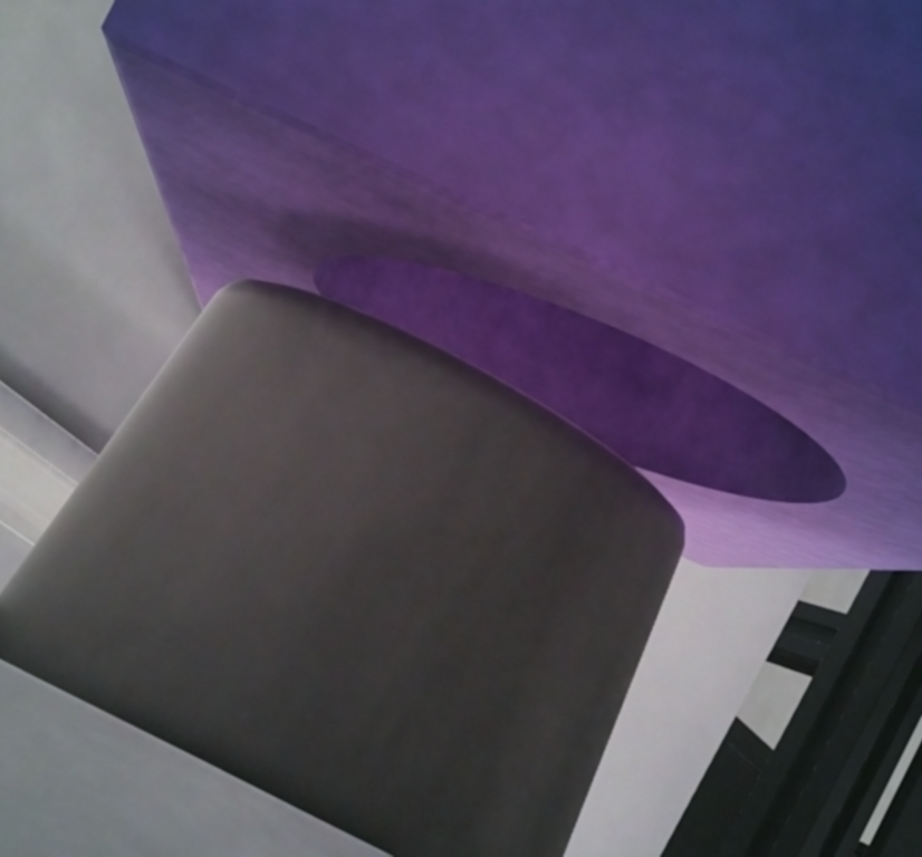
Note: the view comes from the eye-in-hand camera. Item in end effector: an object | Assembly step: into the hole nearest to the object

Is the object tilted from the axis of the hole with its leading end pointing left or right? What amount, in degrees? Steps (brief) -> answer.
Leading end at (457, 408)
30 mm back along its center line: (333, 635)
If it were straight, that would be at (354, 645)
The difference has a component of 23.0 px left
At about 8.73 px/mm, that's 23.0 / 8.73 = 2.6 mm
Its tail end leans asin(2.6 / 30) = 5° that way, so its leading end points right
So: 5° right
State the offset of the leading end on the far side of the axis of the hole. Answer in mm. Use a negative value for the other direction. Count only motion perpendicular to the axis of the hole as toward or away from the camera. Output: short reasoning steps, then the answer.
Leading end at (457, 408), hole at (569, 390)
Gap along the axis ≈ 10.1 mm
Pushed straight in, it lands at (490, 331)
Its miss has a component of 23.6 px to the near side
Scale that way ≈ 1.76 px/mm
Offset = 23.6 / 1.76 = 13.4 mm
So: -13.4
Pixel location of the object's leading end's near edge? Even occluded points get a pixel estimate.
(466, 354)
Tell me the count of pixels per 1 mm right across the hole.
7.8
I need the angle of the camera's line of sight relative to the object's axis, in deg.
81
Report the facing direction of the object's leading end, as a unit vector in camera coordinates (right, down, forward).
[0.47, -0.87, 0.15]
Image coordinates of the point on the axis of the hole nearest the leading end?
(539, 461)
